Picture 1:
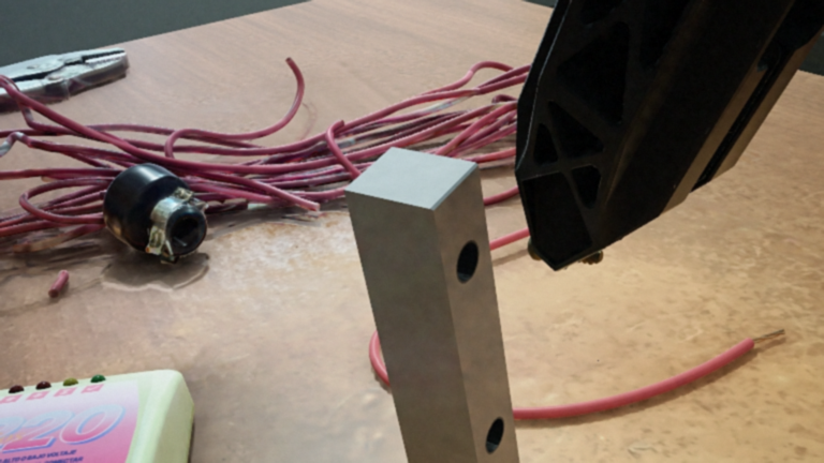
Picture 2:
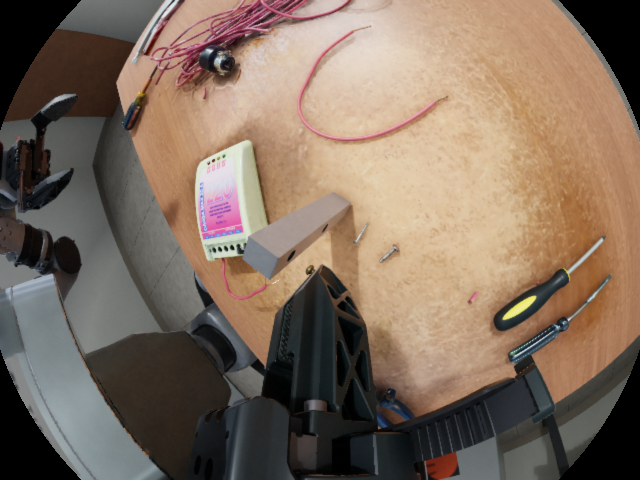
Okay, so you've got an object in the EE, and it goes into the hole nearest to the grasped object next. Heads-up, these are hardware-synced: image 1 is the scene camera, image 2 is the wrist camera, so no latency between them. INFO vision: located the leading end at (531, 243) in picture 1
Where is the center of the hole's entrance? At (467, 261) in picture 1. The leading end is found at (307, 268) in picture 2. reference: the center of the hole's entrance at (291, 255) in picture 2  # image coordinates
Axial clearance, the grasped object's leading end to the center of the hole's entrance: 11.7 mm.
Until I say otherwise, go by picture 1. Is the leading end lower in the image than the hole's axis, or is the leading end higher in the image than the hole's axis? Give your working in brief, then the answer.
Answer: Leading end at (531, 243), hole at (467, 261)
Gap along the axis ≈ 11.7 mm
Pushed straight in, it lands at (473, 230)
Its miss has a component of 32.2 px up in the image
Scale that way ≈ 5.44 px/mm
Offset = 32.2 / 5.44 = 5.9 mm
Final answer: higher
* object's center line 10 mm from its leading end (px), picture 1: (582, 253)
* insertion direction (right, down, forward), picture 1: [-0.83, -0.20, 0.52]
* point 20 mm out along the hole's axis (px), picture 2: (322, 277)
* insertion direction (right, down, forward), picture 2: [-0.82, -0.54, 0.17]
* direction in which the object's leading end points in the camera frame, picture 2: [-0.80, -0.56, 0.20]
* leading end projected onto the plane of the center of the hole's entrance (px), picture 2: (288, 255)
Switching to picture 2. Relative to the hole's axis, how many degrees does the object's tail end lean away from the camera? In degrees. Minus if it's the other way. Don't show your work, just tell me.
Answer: -2
